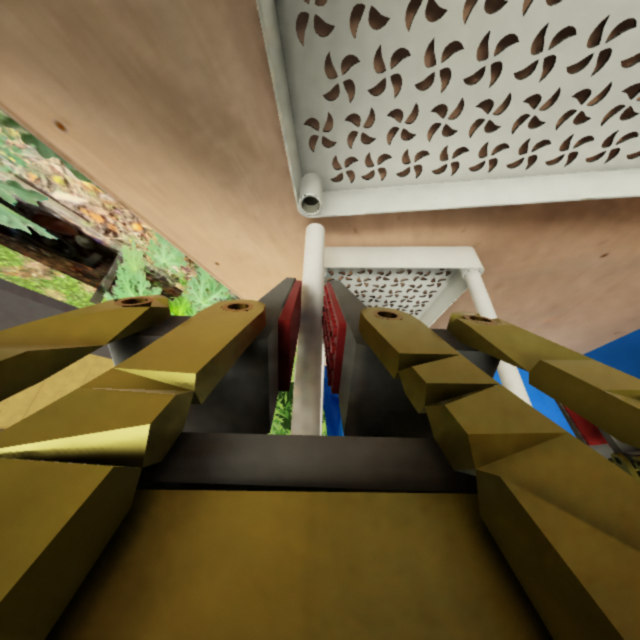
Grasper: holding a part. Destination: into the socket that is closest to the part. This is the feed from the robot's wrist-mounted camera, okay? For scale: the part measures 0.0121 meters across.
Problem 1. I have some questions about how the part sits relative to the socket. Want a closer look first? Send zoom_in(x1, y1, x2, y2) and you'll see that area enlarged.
zoom_in(260, 180, 370, 290)
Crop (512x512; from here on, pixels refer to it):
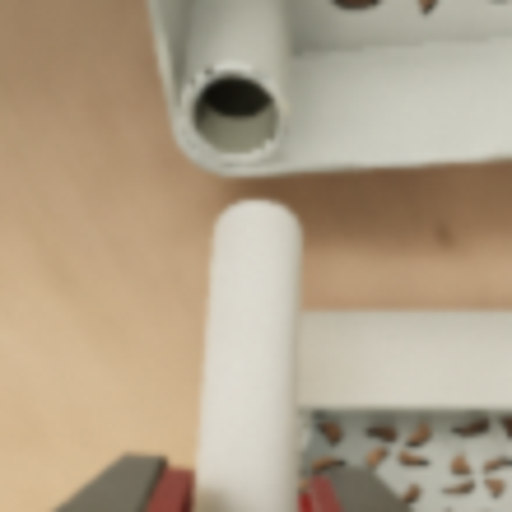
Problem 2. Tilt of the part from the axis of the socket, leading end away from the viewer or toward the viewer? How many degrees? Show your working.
Leading end at (258, 234)
30 mm back along its center line: (249, 412)
If it were straight, that would be at (251, 403)
The difference has a component of 9.7 px away from the viewer
At about 5.41 px/mm, that's 9.7 / 5.41 = 1.8 mm
Its back end leans asin(1.8 / 30) = 3° that way, so its leading end points toward the viewer
Answer: 3° toward
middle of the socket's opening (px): (234, 118)
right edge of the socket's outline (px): (276, 122)
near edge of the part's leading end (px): (260, 198)
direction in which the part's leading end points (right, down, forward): [0.03, -0.91, 0.41]
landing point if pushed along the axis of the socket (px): (263, 121)
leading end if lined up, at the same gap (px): (227, 232)
